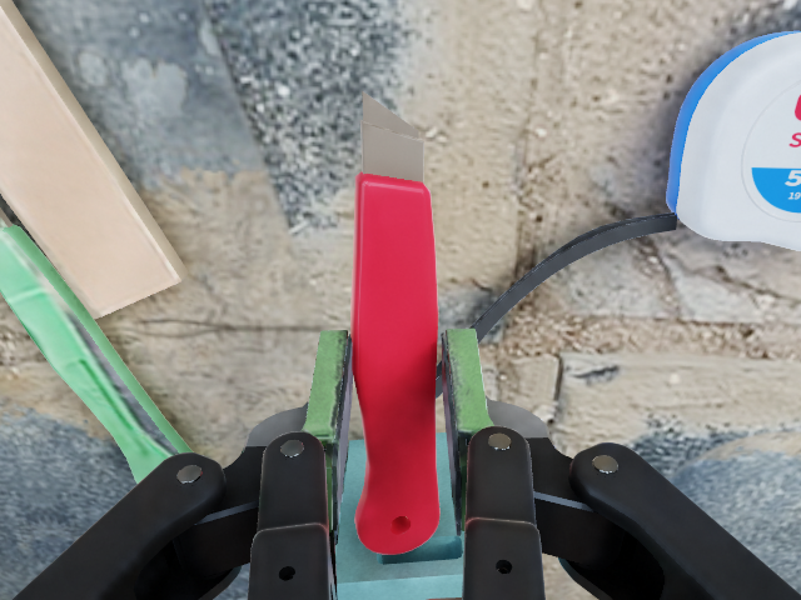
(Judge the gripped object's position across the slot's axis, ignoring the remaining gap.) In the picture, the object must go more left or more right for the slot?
More right

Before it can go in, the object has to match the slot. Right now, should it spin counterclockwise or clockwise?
clockwise

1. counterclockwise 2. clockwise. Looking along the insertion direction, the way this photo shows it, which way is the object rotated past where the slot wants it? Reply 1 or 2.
1

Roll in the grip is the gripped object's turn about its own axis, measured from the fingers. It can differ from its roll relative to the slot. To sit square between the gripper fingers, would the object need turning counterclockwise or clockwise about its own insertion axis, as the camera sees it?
Clockwise

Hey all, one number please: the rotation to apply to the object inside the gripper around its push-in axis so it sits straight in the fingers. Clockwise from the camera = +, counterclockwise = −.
13°

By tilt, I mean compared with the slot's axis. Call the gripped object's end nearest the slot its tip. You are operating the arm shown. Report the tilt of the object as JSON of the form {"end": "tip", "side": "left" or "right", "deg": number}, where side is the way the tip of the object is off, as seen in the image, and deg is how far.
{"end": "tip", "side": "left", "deg": 5}

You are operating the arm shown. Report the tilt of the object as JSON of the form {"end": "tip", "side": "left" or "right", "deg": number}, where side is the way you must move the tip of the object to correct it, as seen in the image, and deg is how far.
{"end": "tip", "side": "right", "deg": 5}

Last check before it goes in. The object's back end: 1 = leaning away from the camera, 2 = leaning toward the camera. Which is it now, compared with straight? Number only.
2

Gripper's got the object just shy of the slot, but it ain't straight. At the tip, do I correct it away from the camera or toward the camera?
Toward
